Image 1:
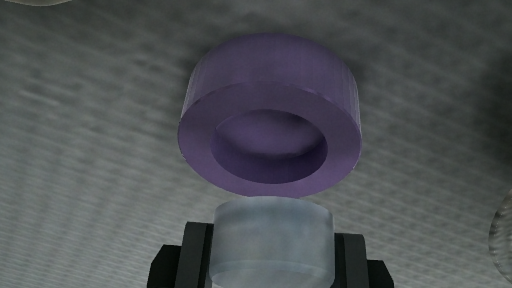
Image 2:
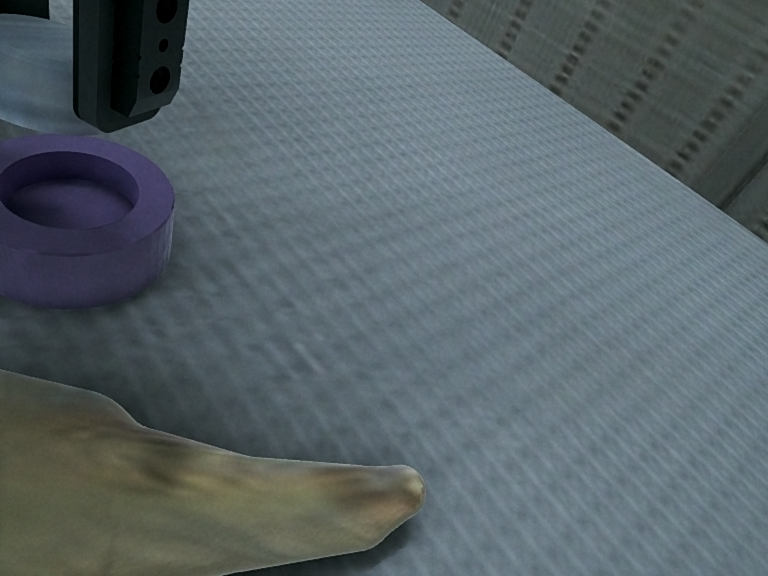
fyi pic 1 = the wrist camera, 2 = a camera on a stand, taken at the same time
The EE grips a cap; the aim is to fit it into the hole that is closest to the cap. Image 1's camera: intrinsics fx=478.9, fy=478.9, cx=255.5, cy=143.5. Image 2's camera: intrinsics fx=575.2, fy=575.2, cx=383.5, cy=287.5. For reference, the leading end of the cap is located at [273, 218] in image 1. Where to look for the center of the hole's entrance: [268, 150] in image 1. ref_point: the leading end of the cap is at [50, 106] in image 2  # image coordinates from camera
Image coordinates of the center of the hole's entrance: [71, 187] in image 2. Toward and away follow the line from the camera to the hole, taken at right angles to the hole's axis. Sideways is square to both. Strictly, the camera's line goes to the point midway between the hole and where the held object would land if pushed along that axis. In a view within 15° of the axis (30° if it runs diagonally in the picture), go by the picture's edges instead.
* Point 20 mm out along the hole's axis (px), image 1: [263, 207]
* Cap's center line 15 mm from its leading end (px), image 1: [270, 276]
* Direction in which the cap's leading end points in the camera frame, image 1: [0.06, -0.88, 0.47]
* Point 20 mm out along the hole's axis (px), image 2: [67, 124]
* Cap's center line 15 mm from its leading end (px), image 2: [54, 46]
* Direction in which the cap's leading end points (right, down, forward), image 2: [-0.36, 0.79, 0.49]
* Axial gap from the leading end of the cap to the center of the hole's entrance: 24.5 mm
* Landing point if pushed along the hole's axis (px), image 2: [57, 186]
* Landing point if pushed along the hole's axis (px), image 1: [277, 146]

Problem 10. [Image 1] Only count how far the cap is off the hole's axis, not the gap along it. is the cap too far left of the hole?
no

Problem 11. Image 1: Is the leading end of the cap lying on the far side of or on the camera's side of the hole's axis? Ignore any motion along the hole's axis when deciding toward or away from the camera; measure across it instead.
Camera's side

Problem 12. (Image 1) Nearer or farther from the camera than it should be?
nearer

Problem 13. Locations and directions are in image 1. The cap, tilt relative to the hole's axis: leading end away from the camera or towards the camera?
Towards

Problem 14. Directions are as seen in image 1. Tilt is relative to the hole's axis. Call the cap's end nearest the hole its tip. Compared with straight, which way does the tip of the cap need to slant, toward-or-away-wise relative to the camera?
Away from the camera
